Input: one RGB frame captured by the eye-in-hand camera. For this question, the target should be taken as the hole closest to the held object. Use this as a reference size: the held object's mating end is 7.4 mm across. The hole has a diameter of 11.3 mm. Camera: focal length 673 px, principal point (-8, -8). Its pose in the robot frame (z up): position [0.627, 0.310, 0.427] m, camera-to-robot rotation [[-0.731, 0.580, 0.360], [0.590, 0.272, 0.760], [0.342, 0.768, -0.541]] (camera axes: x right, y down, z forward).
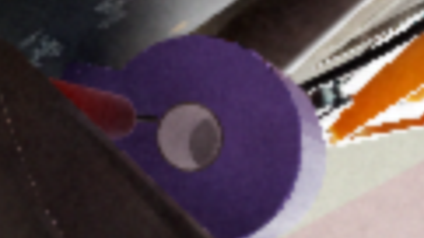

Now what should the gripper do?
Tilt the held object's tail end 6.9 degrees up in the image and 3.1 degrees towards the camera, pivoting on its leading end. Shift the held object 1.4 mm down in the image and 5.6 mm towards the camera. Then guide it straight in.

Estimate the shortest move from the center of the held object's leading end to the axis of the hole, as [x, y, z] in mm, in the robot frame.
[-2.8, 0.0, 5.0]

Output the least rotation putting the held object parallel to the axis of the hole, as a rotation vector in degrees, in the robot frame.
[3, 0, -7]

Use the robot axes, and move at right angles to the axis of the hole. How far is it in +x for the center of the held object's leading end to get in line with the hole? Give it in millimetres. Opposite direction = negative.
-2.8

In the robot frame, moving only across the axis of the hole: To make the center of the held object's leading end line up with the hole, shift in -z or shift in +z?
+z

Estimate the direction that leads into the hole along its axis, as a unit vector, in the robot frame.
[0.00, 1.00, 0.00]

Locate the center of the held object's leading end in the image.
(157, 118)

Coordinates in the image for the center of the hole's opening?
(188, 136)

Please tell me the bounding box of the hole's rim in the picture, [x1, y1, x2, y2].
[158, 104, 220, 169]

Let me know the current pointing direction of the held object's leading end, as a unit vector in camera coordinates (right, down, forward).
[0.66, 0.16, 0.73]

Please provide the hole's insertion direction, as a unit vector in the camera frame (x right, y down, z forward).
[0.59, 0.27, 0.76]

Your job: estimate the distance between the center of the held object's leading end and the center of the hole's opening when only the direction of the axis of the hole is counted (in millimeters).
1.9 mm

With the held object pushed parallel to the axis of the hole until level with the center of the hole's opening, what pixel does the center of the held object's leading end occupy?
(162, 120)

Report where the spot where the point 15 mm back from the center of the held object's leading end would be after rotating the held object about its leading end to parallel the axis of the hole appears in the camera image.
(120, 107)
